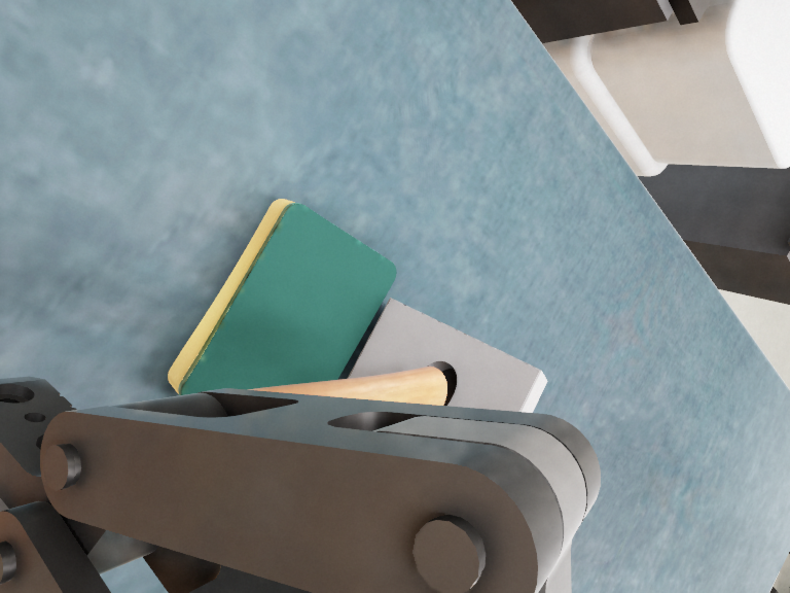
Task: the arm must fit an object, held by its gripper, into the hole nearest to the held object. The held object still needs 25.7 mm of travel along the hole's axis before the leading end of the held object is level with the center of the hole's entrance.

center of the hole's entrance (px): [434, 388]
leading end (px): [427, 395]
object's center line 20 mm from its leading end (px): [406, 400]
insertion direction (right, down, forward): [0.32, 0.26, 0.91]
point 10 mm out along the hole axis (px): [429, 386]
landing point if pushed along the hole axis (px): [440, 400]
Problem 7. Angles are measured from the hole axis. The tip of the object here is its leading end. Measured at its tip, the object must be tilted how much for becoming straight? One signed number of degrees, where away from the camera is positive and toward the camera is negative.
+7°
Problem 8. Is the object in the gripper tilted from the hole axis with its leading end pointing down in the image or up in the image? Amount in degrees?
up, 15 degrees
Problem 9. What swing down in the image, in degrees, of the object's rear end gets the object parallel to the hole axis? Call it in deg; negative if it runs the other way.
-15
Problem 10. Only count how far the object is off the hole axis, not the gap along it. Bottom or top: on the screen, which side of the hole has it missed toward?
bottom
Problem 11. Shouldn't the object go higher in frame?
Yes
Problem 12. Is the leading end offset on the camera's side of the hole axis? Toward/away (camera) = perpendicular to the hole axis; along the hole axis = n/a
yes
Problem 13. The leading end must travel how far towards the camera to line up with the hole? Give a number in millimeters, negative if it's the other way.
-5.4
